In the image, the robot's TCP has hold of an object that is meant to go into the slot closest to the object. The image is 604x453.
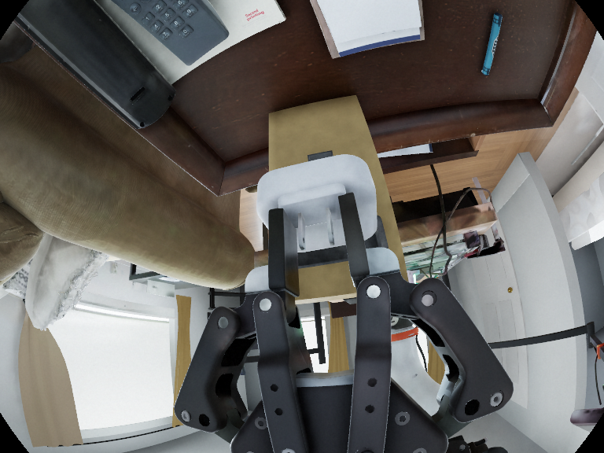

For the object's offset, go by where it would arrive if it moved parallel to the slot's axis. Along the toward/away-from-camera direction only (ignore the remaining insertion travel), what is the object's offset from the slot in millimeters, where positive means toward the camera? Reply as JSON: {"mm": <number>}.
{"mm": -2.6}

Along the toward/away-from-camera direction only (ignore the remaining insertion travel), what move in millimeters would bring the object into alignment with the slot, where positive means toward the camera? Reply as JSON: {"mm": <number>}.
{"mm": 2.6}

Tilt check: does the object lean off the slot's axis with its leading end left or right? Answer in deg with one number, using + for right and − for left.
0

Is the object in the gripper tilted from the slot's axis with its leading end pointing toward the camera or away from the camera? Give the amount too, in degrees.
Toward, 7 degrees

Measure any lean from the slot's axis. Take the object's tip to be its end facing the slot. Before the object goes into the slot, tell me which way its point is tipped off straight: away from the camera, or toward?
Toward
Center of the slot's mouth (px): (332, 242)
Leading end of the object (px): (329, 234)
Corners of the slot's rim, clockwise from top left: (286, 232), (375, 217), (382, 253), (288, 267)
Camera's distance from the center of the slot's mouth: 17.0 cm
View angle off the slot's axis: 19 degrees
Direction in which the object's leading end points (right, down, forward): [0.26, 0.46, 0.85]
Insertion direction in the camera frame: [0.23, 0.37, 0.90]
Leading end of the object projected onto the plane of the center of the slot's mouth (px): (331, 239)
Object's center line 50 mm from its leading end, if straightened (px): (315, 198)
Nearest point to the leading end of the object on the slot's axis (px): (331, 237)
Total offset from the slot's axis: 2.6 mm
